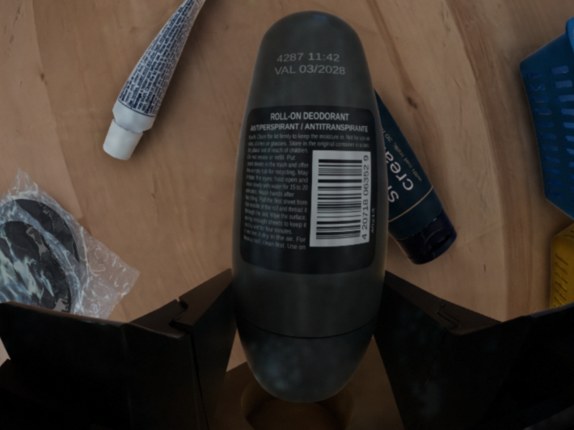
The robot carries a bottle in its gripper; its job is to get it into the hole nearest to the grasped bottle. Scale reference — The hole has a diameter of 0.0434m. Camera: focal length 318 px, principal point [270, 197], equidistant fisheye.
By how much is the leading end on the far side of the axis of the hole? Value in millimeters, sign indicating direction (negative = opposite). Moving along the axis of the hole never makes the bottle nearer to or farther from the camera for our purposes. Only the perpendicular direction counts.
-3.3
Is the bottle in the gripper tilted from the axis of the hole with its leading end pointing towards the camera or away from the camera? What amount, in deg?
Towards, 1 degree
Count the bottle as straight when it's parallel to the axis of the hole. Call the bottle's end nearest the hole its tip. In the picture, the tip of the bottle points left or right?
right
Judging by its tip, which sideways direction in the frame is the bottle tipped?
Right
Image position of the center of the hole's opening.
[298, 401]
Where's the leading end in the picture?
[302, 374]
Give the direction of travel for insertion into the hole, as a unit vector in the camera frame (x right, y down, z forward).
[-0.06, 0.98, 0.18]
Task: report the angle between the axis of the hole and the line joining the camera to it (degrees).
43 degrees
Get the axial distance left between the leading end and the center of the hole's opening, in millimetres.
18.1 mm
